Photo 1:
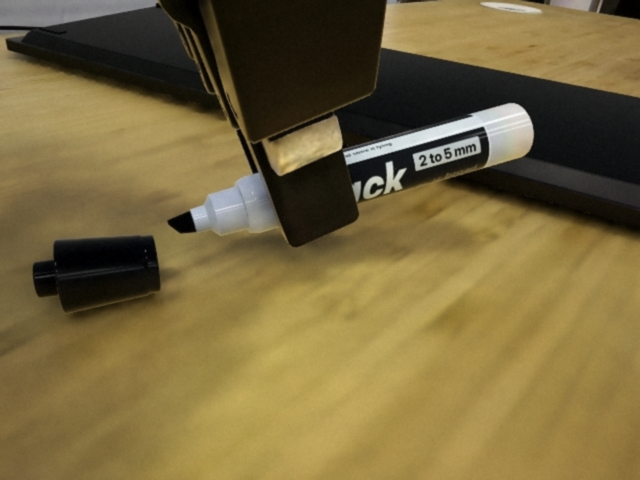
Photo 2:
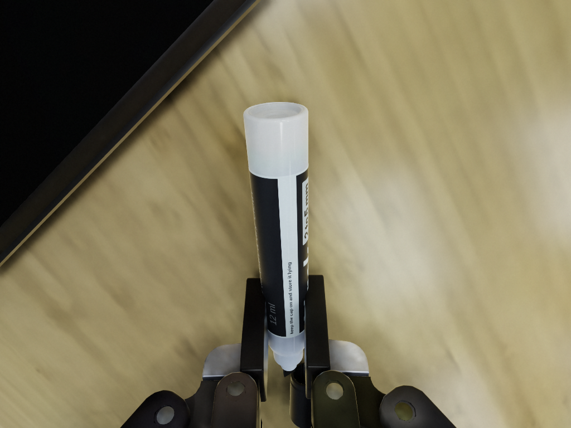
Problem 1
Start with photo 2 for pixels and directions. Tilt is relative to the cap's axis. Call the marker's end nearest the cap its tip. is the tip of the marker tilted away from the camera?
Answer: yes
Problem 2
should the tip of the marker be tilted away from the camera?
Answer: no
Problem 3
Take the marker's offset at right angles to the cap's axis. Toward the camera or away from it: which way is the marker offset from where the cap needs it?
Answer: Toward
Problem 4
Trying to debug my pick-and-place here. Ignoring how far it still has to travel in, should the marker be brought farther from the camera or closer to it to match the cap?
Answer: Farther
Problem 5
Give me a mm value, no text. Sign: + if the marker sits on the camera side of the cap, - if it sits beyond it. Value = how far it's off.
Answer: 5
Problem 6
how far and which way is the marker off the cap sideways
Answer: 9 mm left
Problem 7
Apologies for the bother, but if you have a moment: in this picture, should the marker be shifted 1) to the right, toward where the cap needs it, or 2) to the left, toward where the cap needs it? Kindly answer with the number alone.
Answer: 1
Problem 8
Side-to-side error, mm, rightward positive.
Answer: -9 mm
